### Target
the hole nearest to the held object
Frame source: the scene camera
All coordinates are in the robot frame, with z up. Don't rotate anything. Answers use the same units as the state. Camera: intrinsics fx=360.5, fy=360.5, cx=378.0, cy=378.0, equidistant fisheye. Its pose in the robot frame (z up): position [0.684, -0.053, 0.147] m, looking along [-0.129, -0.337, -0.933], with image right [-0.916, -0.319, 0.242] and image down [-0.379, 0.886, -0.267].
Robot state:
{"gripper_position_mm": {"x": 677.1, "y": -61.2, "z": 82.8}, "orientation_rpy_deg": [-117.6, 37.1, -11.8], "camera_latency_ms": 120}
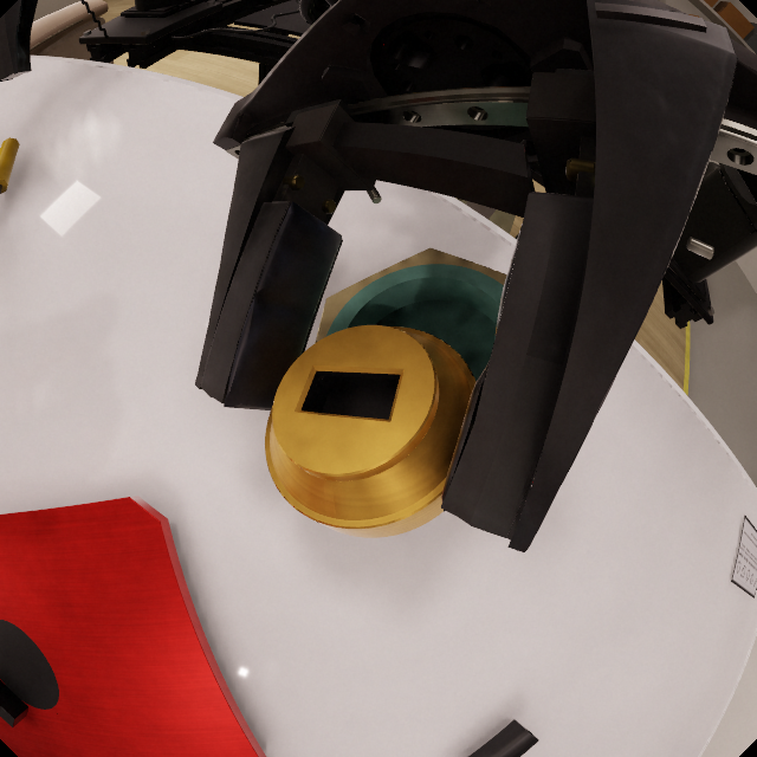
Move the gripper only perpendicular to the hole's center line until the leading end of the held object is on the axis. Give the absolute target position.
{"x": 675.6, "y": -88.1, "z": 82.7}

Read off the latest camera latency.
120 ms
